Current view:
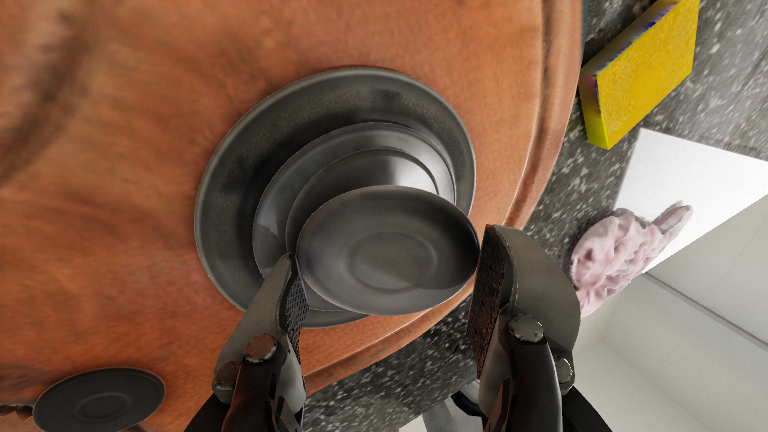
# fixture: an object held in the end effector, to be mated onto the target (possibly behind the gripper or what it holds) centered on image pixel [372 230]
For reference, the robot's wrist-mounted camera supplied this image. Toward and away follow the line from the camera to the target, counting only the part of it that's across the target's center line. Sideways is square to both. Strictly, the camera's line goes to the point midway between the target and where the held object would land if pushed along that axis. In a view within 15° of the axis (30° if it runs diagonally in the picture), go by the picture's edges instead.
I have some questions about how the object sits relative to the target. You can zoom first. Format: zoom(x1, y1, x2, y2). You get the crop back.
zoom(230, 60, 550, 380)
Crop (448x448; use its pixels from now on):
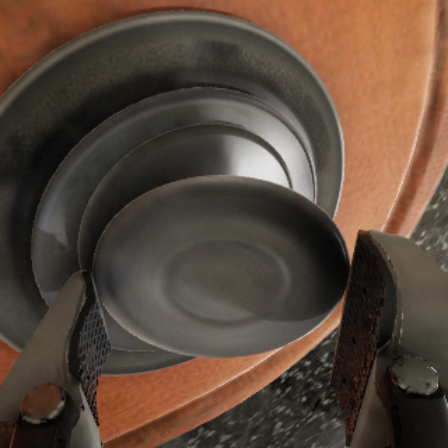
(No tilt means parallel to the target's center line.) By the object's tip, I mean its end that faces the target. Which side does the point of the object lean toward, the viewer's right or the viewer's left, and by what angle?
The viewer's right, 24.7°
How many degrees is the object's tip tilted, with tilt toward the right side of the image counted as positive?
24.7°
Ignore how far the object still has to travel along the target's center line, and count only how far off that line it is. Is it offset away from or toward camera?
Away
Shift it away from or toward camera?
Toward
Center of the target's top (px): [199, 238]
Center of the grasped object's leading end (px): [221, 279]
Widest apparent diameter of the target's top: 233 px
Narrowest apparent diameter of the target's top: 177 px
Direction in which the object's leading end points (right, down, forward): [0.00, -0.63, 0.78]
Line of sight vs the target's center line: 41.1°
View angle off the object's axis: 46.8°
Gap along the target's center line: 16.4 mm
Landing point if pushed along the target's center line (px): [199, 249]
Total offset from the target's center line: 4.2 mm
